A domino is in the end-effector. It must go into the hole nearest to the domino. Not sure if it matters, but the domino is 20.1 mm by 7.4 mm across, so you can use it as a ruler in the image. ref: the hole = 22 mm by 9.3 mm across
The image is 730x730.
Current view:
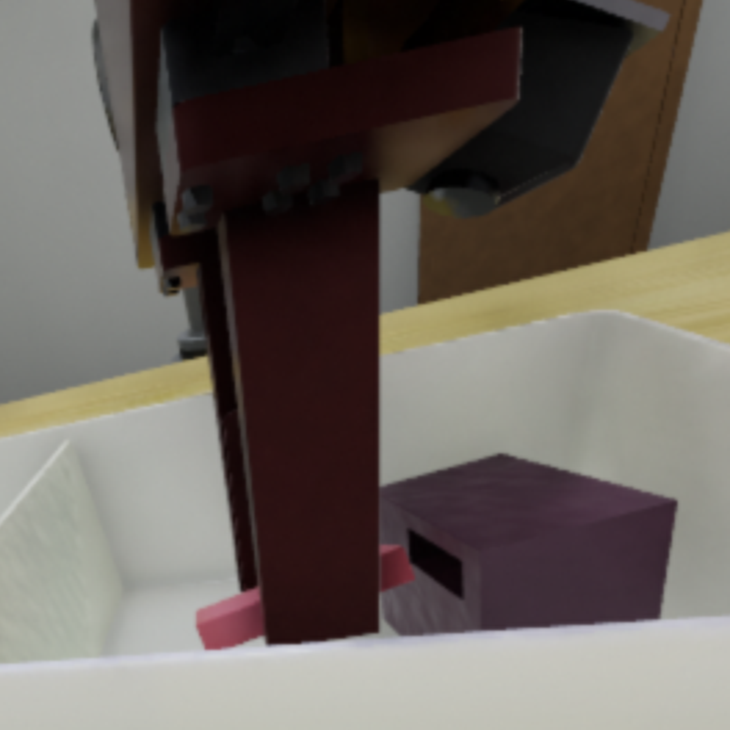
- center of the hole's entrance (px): (433, 561)
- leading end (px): (391, 559)
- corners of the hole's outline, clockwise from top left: (407, 527), (462, 561), (463, 601), (409, 562)
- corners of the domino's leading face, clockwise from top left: (370, 543), (403, 545), (416, 579), (381, 571)
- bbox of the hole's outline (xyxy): [407, 527, 463, 601]
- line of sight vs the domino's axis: 73°
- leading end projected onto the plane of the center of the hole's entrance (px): (432, 549)
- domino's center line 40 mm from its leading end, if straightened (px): (216, 605)

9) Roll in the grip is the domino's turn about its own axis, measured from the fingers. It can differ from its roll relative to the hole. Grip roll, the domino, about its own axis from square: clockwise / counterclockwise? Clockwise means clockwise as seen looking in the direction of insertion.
counterclockwise

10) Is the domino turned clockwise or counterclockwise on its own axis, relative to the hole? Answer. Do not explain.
counterclockwise

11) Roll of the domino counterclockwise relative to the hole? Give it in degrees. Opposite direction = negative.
20

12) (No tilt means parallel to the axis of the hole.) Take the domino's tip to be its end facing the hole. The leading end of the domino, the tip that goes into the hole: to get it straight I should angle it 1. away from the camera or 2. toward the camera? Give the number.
1

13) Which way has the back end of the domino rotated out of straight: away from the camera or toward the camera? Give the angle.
Away from the camera, 4°

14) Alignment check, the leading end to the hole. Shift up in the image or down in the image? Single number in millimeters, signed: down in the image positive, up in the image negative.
3
